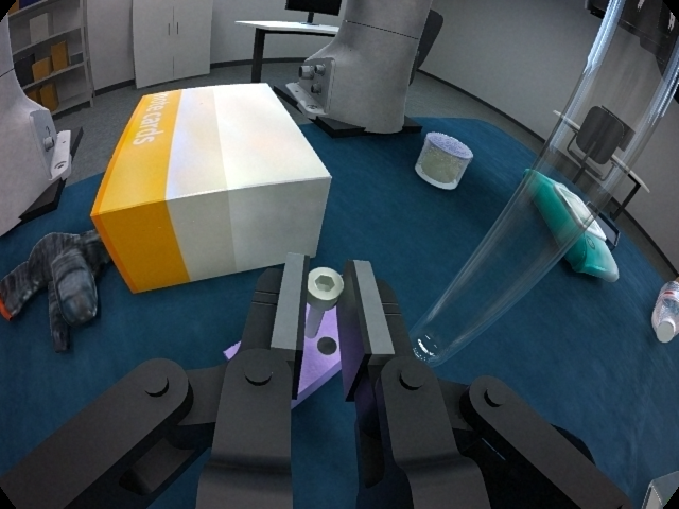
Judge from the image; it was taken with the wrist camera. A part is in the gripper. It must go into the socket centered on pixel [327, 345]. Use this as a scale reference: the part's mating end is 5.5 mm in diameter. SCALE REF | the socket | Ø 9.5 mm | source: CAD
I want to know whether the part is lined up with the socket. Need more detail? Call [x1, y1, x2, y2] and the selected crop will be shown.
[250, 270, 360, 380]
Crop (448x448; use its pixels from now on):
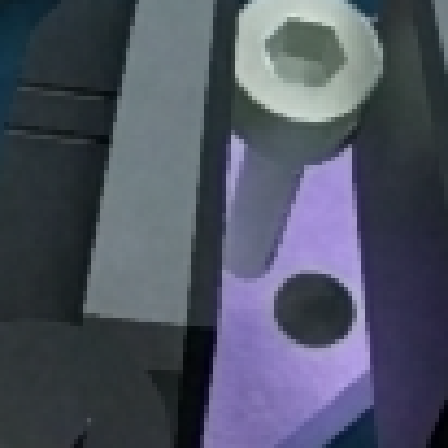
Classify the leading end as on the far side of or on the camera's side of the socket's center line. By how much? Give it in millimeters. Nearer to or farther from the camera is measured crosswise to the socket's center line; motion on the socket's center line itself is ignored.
camera's side, 3.1 mm
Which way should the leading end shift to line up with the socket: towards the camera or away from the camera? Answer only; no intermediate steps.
away
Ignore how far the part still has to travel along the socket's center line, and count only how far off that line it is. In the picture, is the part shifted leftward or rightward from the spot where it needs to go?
It's shifted leftward.
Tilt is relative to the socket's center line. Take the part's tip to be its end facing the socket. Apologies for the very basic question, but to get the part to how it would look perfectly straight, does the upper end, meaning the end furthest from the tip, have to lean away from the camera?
Yes
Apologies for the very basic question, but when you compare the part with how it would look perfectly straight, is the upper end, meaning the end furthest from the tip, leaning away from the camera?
No
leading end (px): x=246, y=257
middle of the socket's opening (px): x=314, y=309
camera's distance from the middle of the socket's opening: 13.6 cm
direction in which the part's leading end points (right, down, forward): [-0.19, 0.60, 0.78]
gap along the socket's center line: 14.0 mm
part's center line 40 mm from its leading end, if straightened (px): x=304, y=32
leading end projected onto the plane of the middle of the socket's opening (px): x=234, y=308
